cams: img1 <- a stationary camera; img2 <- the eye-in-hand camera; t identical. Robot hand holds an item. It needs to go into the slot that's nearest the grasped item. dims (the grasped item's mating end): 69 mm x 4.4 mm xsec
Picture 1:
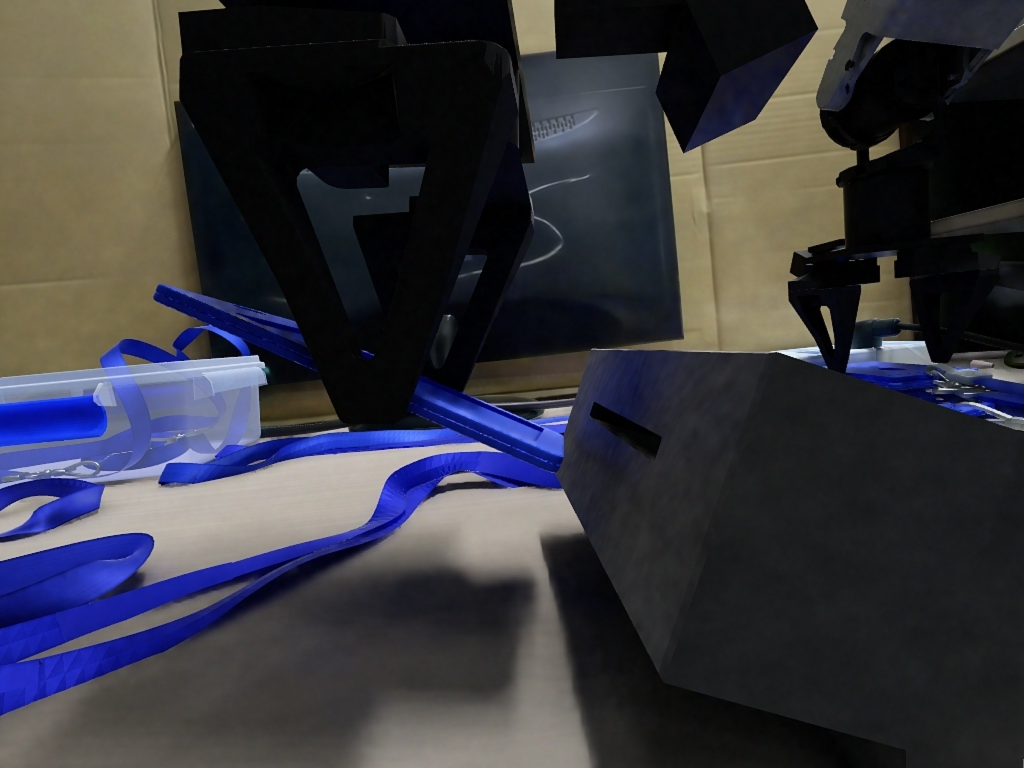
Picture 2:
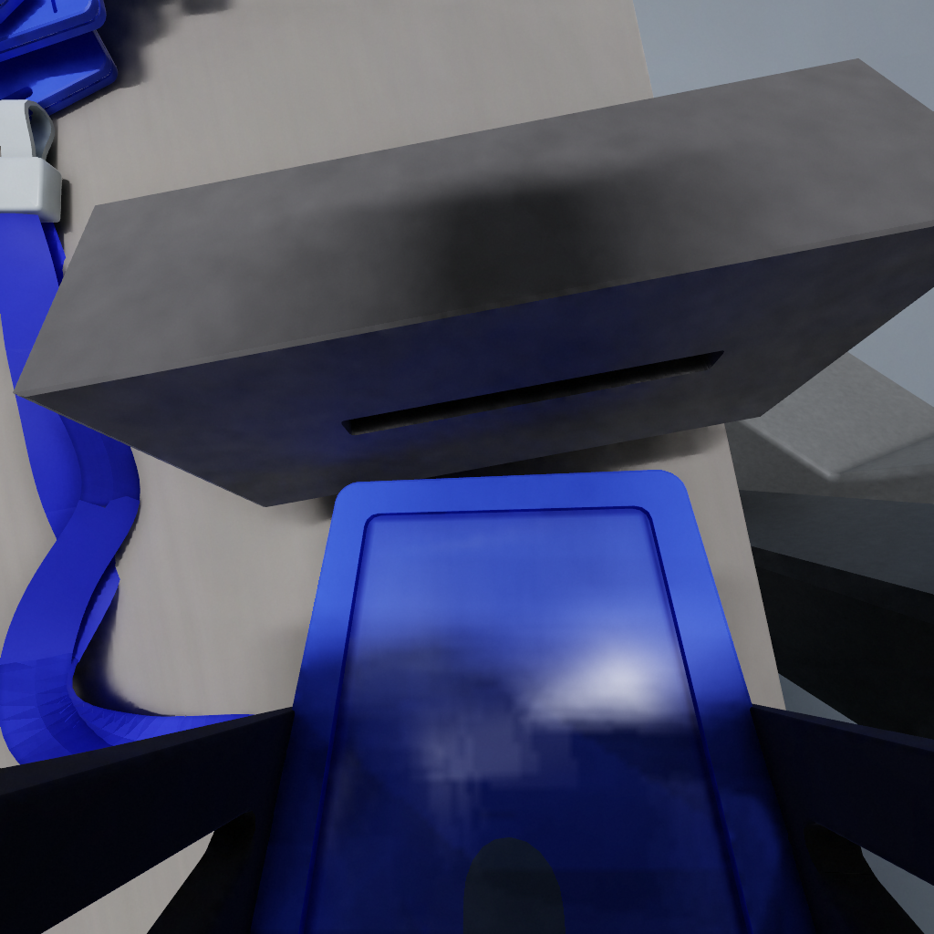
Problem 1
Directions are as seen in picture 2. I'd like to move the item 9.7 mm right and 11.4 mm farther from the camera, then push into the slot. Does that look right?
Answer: Not yet. That move goes the wrong way. Swing the item's tail end 9.0° right and 6.6° farther from the camera, pivoting on its leading end. Roll it 2.4° clockwise, as seen from its tail end. Shift the item 9.7 mm right and 11.4 mm closer to the camera. Then slide it straight in.
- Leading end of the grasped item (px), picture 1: (561, 451)
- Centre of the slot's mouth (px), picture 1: (616, 424)
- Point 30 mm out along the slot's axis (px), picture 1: (512, 392)
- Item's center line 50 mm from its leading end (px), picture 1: (407, 384)
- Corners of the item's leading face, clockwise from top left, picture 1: (564, 435), (564, 457), (557, 475), (560, 447)
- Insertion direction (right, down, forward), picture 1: [0.95, 0.30, 0.06]
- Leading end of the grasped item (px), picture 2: (500, 479)
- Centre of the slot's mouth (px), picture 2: (530, 394)
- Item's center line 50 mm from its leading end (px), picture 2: (509, 800)
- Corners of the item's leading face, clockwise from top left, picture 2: (343, 481), (674, 467), (666, 477), (351, 489)
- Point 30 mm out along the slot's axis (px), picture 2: (577, 557)
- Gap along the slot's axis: 10.6 mm
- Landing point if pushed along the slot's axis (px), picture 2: (490, 435)
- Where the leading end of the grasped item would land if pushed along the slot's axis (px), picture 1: (596, 461)
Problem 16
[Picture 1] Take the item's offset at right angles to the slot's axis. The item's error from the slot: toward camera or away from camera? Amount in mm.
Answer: Away from camera, 9.2 mm.
